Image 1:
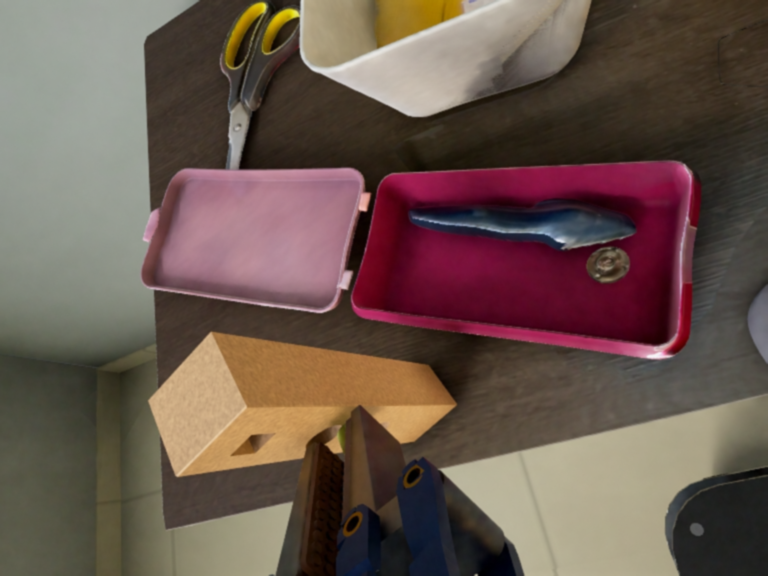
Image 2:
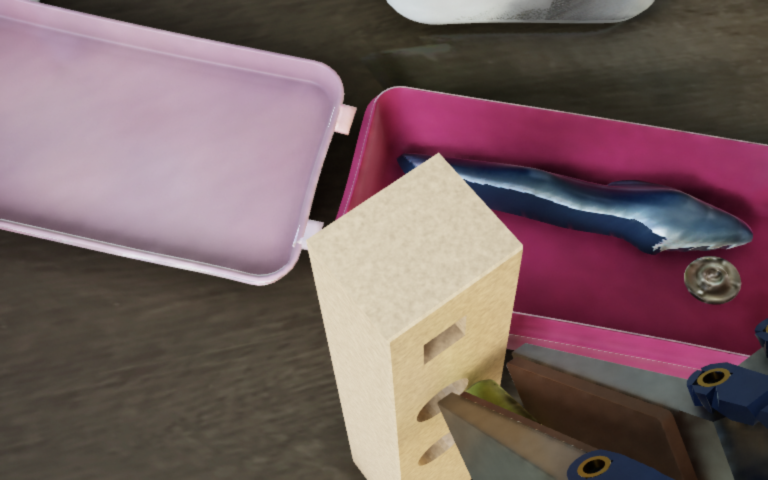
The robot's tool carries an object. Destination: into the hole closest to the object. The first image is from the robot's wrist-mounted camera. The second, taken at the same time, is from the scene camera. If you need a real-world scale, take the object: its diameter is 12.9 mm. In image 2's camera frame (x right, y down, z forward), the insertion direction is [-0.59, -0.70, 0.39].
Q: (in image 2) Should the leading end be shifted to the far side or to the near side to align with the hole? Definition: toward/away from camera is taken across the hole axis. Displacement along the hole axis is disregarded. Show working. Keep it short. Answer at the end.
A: Image 2: leading end at [474, 398], hole at [442, 400]
Image 1: leading end at [352, 428], hole at [324, 437]
Let g be the gap along the axis, d the offset away from image 2's camera, and s the offset to the right in image 2
s ≈ 6.1 mm
In image 2 it looks 4.4 mm out along the axis: 0.97 g + 0.25 d = 4.4
In image 1 it looks 10.6 mm across the axis (right is positive): 0.72 d + 0.7 s = 10.6
Solving: g = 2.3 mm, d = 8.8 mm
So: Near side

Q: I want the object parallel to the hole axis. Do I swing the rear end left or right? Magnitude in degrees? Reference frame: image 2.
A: Left, 5°

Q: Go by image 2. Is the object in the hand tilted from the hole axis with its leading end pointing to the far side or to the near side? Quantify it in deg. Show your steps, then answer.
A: Leading end at [474, 398]
10 mm back along its center line: [501, 424]
If it were straight, that would be at [501, 430]
The difference has a component of 2.3 px to the near side
At about 0.88 px/mm, that's 2.3 / 0.88 = 2.6 mm
Its rear end leans asin(2.6 / 10) = 15° that way, so its leading end points to the far side
So: Far side, 15°

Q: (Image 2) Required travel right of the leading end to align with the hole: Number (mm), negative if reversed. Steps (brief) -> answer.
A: Leading end at [474, 398], hole at [442, 400]
Gap along the axis ≈ 2.3 mm
Pushed straight in, it lands at [468, 391]
Its miss has a component of 25.8 px right
Scale that way ≈ 4.23 px/mm
Offset = 25.8 / 4.23 = 6.1 mm
So: -6.1

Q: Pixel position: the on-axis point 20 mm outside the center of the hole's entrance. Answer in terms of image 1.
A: [350, 485]

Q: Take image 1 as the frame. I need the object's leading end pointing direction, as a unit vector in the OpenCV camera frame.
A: [-0.39, -0.60, 0.70]

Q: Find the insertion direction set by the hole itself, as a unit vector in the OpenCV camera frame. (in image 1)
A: [-0.53, -0.71, 0.48]

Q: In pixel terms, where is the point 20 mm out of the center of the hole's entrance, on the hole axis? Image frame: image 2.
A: [497, 467]

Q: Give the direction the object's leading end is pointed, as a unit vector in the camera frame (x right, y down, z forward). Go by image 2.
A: [-0.58, -0.53, 0.61]

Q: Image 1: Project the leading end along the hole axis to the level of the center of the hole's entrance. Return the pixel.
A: [349, 423]

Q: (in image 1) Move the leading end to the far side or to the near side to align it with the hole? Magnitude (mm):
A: Near side, 2.1 mm

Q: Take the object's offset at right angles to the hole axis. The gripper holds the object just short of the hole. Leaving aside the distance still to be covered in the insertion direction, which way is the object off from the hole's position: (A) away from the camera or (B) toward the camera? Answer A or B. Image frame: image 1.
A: A
